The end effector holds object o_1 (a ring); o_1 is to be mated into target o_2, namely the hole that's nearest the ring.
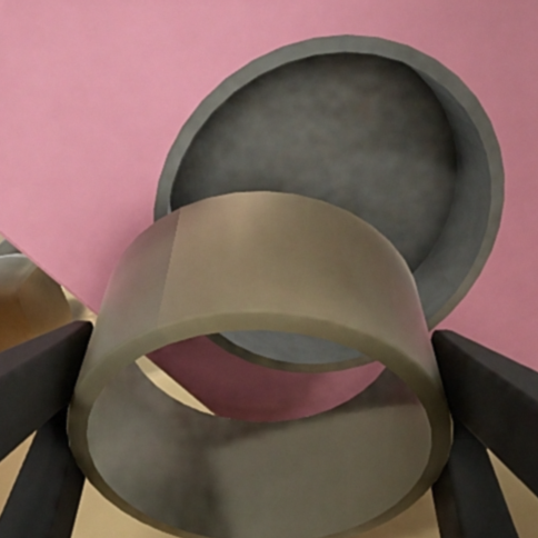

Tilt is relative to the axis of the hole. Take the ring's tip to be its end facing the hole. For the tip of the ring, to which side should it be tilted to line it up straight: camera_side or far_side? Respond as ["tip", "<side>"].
["tip", "far_side"]
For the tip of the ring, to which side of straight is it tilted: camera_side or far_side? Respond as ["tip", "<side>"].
["tip", "camera_side"]
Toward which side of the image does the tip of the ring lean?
Right
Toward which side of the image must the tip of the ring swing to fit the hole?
Left
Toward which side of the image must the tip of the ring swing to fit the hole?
Left
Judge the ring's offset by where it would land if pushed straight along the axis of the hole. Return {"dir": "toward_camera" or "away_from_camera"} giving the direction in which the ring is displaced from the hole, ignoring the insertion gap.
{"dir": "away_from_camera"}
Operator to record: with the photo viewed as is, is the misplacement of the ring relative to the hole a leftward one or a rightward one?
Leftward
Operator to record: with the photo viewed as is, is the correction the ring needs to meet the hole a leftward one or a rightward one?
Rightward
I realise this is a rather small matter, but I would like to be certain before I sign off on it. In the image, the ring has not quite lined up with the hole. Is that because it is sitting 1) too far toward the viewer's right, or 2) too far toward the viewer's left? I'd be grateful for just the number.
2
